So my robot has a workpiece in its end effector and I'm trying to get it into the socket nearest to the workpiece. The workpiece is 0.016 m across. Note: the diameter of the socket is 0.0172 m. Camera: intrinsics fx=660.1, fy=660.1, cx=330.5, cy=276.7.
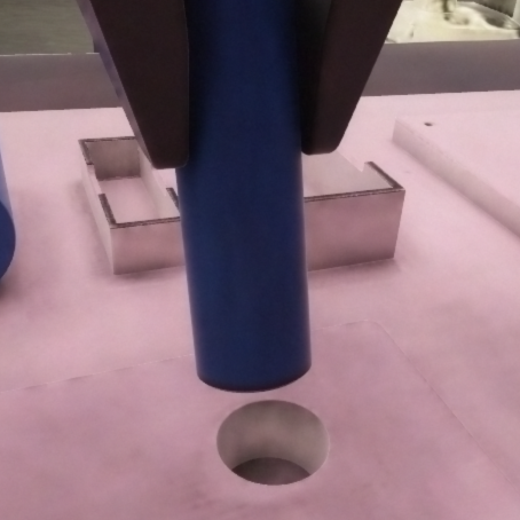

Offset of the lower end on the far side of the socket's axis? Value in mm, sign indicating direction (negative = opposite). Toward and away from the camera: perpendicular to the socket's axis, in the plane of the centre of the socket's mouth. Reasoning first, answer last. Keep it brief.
Lower end at (254, 368), socket at (273, 439)
Gap along the axis ≈ 15.1 mm
Pushed straight in, it lands at (250, 444)
Its miss has a component of 5.9 px towards the camera
Scale that way ≈ 4.93 px/mm
Offset = 5.9 / 4.93 = 1.2 mm
Answer: -1.2
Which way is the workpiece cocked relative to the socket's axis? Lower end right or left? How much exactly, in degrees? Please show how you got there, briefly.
Lower end at (254, 368)
30 mm back along its center line: (238, 150)
If it were straight, that would be at (265, 169)
The difference has a component of 31.7 px left
At about 8.35 px/mm, that's 31.7 / 8.35 = 3.8 mm
Its tail end leans asin(3.8 / 30) = 7° that way, so its lower end points right
Answer: 7° right
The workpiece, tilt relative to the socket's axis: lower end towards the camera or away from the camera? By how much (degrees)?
16° towards
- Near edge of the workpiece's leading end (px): (249, 394)
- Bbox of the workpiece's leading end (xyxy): [196, 345, 311, 394]
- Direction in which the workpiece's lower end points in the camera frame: [0.04, 0.95, 0.29]
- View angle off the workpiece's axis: 65°
